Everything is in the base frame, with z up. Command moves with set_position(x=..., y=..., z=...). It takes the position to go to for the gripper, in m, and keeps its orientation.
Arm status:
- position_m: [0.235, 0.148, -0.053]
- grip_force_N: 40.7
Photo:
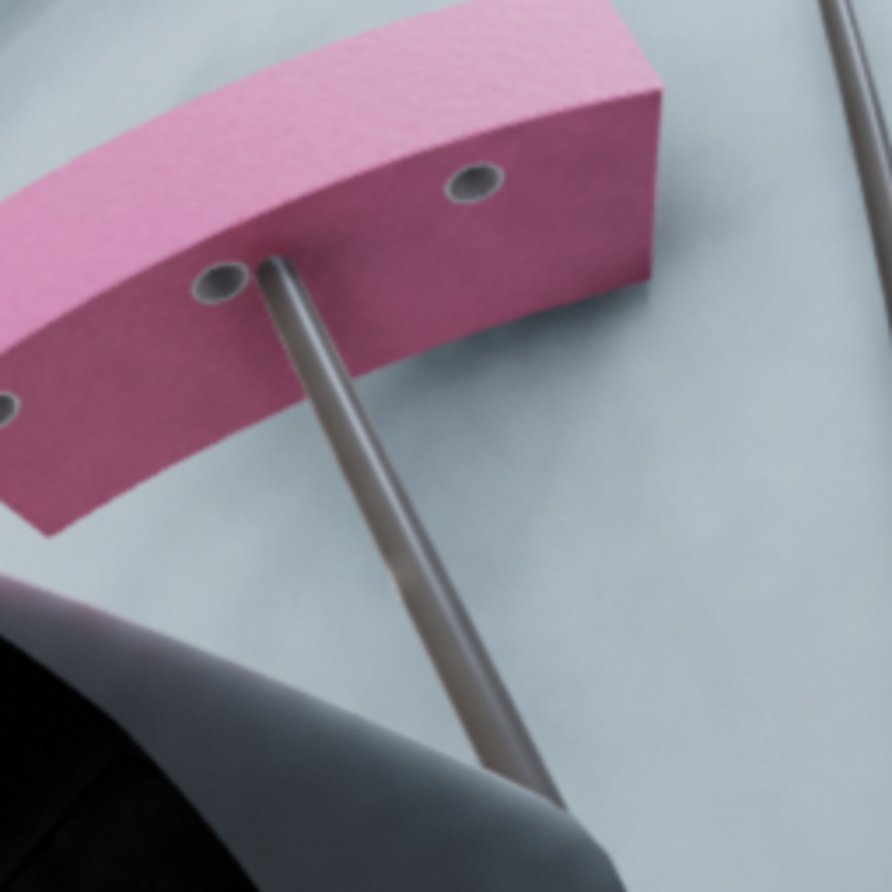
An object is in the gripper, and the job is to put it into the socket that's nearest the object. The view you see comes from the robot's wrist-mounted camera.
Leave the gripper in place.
set_position(x=0.235, y=0.148, z=-0.053)

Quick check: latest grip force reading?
40.7 N
